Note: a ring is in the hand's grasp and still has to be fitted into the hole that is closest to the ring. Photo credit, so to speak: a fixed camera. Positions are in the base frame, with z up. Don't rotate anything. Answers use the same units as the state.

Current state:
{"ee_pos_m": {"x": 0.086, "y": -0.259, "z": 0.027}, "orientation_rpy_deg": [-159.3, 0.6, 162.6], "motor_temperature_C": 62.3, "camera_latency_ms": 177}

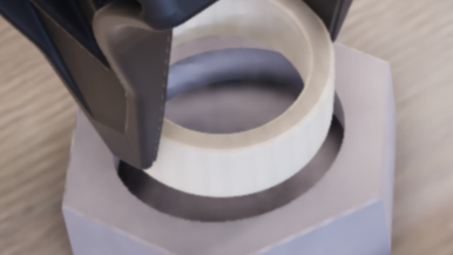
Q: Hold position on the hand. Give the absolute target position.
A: {"x": 0.086, "y": -0.259, "z": 0.027}
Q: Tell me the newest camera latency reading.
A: 177 ms
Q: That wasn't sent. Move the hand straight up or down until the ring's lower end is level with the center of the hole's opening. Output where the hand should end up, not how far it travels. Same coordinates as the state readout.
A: {"x": 0.086, "y": -0.259, "z": 0.019}
